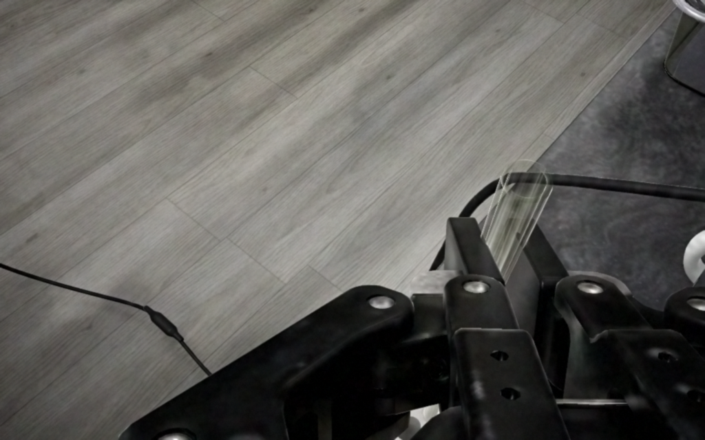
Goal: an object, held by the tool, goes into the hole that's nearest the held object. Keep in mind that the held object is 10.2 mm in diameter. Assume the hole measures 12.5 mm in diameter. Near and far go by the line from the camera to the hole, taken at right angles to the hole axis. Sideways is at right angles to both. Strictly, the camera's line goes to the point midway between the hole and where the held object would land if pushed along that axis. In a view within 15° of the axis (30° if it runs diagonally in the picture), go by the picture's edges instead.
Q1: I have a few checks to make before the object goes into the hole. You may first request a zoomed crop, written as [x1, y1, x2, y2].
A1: [380, 320, 500, 440]
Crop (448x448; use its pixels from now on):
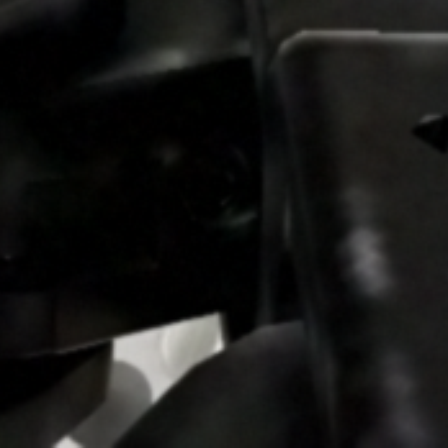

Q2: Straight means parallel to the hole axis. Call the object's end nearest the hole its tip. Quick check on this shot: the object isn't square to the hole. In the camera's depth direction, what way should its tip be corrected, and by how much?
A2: Toward the camera, 24°

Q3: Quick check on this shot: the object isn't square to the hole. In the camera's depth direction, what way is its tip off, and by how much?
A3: Away from the camera, 24°

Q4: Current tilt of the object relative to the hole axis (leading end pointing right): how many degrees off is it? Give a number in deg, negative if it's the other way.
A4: -9

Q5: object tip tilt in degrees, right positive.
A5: -9
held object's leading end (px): (195, 350)
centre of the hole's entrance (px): (104, 404)
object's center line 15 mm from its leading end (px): (206, 323)
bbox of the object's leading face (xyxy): [155, 309, 236, 391]
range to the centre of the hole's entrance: 33.3 cm
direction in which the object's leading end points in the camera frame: [0.02, 0.48, 0.88]
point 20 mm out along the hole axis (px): (59, 323)
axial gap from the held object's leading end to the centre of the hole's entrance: 3 mm
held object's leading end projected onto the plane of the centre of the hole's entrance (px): (201, 360)
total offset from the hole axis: 13 mm
